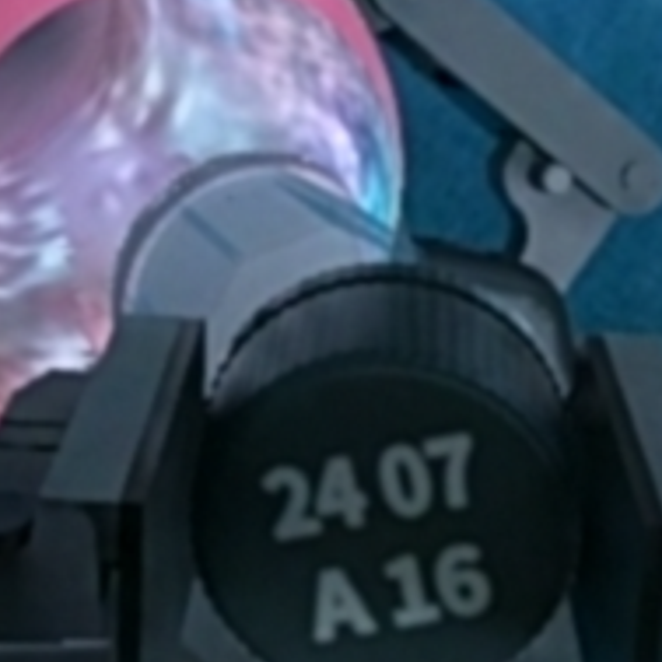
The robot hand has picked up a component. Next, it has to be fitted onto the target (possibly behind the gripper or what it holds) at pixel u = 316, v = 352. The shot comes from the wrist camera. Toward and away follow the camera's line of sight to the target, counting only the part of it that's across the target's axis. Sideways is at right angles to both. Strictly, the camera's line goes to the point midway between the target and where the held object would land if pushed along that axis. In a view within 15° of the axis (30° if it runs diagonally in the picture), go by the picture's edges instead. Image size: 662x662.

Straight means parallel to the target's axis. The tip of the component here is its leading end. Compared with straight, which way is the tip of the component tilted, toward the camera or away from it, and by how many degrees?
Away from the camera, 18°

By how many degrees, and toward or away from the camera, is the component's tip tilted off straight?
18 degrees, away from the camera.

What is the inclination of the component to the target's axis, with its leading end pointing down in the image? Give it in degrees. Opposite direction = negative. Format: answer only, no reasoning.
-19

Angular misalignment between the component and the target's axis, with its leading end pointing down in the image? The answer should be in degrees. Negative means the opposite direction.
-19

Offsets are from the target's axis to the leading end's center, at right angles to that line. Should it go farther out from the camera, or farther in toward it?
Farther in toward the camera, 6 mm.

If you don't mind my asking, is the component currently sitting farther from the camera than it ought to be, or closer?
farther
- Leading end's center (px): (385, 431)
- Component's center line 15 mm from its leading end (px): (384, 517)
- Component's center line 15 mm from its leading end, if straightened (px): (469, 508)
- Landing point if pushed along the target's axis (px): (349, 398)
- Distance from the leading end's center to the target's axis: 6 mm
